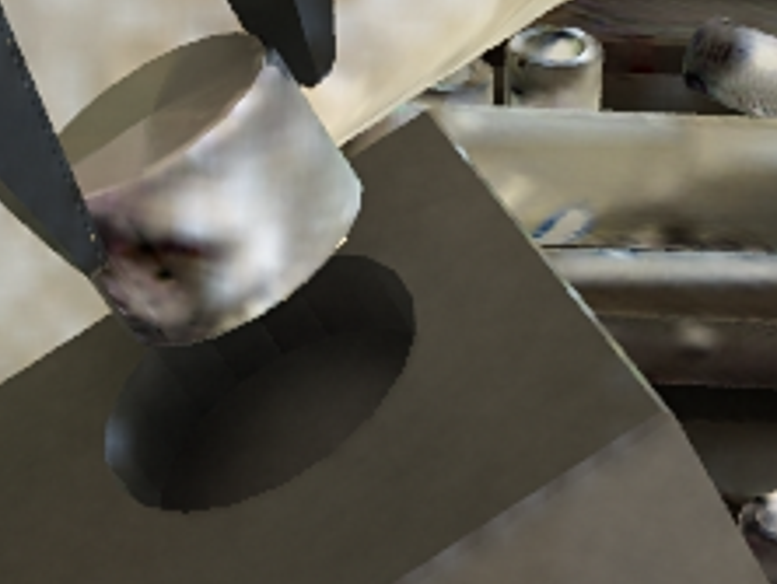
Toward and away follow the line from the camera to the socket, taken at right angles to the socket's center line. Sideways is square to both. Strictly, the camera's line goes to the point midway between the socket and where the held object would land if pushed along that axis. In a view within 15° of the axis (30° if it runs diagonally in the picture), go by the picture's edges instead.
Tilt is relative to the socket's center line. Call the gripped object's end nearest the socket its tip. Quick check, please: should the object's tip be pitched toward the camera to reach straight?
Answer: No
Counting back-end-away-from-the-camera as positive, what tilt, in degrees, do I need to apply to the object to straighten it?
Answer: -8 degrees
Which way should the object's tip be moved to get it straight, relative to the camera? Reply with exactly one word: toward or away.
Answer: away
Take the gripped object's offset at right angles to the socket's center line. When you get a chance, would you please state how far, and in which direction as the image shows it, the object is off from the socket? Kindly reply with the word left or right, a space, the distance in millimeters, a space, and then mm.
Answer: right 3.7 mm
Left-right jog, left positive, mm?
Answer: 3.7 mm
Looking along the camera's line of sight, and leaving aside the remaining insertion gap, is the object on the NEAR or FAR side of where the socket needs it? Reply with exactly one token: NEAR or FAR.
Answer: FAR
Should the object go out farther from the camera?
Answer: No
